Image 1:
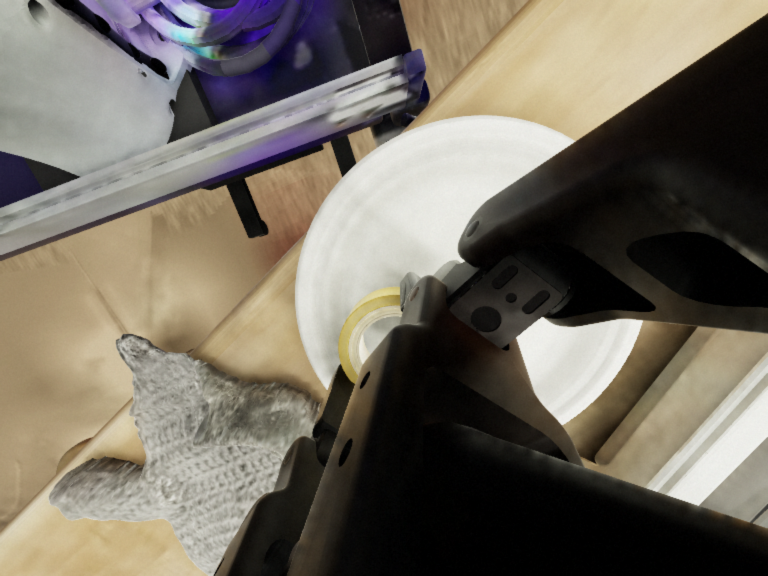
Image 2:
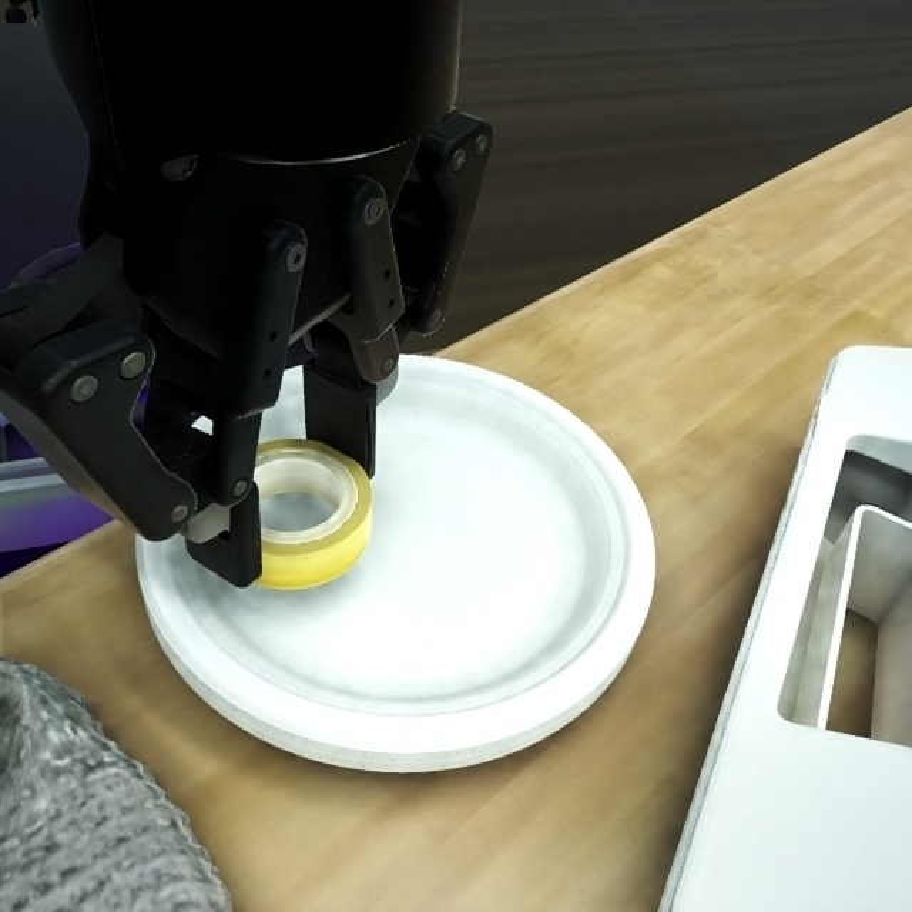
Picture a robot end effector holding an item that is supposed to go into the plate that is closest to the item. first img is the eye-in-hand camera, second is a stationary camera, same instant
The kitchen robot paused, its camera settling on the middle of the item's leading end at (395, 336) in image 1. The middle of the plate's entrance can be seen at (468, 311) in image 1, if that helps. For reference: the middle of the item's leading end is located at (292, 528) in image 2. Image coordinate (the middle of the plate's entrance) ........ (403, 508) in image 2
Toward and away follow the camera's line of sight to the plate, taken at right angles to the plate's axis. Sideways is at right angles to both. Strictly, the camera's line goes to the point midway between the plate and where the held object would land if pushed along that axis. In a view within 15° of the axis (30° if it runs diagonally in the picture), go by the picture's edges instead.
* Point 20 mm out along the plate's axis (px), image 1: (484, 329)
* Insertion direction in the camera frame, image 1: [0.03, -0.22, 0.97]
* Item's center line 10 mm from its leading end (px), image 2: (291, 504)
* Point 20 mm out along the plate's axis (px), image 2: (407, 461)
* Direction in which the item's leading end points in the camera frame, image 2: [-0.09, 0.72, 0.69]
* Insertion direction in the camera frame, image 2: [-0.10, 0.71, 0.70]
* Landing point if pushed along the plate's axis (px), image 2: (292, 530)
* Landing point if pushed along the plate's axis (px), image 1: (395, 335)
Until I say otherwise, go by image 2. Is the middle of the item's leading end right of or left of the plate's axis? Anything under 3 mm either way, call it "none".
Left
